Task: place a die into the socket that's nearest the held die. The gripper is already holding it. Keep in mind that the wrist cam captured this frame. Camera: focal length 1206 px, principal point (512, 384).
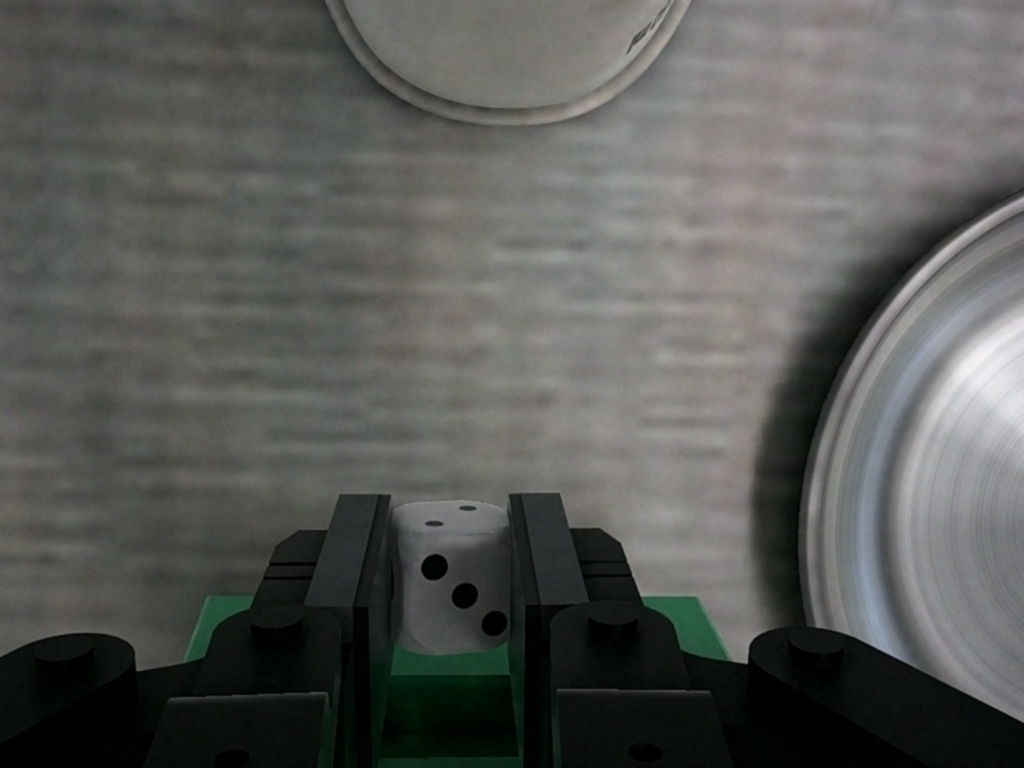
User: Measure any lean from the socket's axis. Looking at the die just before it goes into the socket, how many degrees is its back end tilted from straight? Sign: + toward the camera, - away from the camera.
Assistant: -4°

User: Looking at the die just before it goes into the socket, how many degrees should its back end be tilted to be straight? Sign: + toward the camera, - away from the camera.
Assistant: +4°

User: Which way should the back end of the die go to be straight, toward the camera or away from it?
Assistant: Toward the camera, by 4°.

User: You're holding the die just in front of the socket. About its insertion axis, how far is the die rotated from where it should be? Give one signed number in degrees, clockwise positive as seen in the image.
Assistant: -12°

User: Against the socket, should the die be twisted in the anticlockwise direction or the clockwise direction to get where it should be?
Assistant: clockwise

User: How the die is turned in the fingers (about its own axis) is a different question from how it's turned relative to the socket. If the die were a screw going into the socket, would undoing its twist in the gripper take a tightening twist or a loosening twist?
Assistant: It would take a tightening twist of 14 degrees.

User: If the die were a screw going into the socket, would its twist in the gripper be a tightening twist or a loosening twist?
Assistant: It would be a loosening twist of 14 degrees.

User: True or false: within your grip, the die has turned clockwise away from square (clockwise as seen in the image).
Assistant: False
